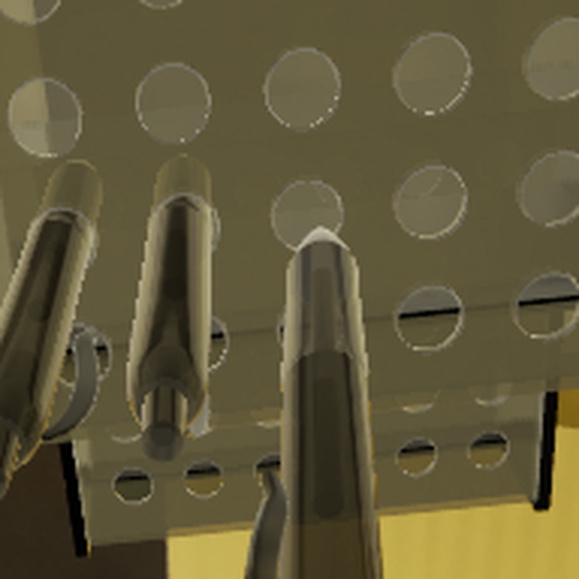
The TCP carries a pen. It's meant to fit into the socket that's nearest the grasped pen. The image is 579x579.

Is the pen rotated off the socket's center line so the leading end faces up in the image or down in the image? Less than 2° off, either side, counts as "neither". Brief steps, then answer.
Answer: Leading end at (320, 237)
50 mm back along its center line: (324, 373)
If it were straight, that would be at (367, 340)
The difference has a component of 34.5 px down in the image
At about 7.9 px/mm, that's 34.5 / 7.9 = 4.4 mm
Its back end leans asin(4.4 / 50) = 5° that way, so its leading end points up in the image
So: up

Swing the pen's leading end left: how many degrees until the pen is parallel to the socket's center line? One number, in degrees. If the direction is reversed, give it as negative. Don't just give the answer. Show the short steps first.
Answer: Leading end at (320, 237)
50 mm back along its center line: (324, 373)
If it were straight, that would be at (367, 340)
The difference has a component of 39.3 px left
At about 7.93 px/mm, that's 39.3 / 7.93 = 5.0 mm
Its back end leans asin(5.0 / 50) = 6° that way, so its leading end points right
So: 6

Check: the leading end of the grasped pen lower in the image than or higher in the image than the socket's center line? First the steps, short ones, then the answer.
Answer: Leading end at (320, 237), socket at (307, 217)
Gap along the axis ≈ 16.4 mm
Pushed straight in, it lands at (309, 212)
Its miss has a component of 5.4 px up in the image
Scale that way ≈ 6.38 px/mm
Offset = 5.4 / 6.38 = 0.8 mm
So: higher
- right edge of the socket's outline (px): (341, 217)
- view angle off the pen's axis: 19°
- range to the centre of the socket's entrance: 24.3 cm
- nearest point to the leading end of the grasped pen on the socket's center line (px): (319, 243)
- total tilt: 8°
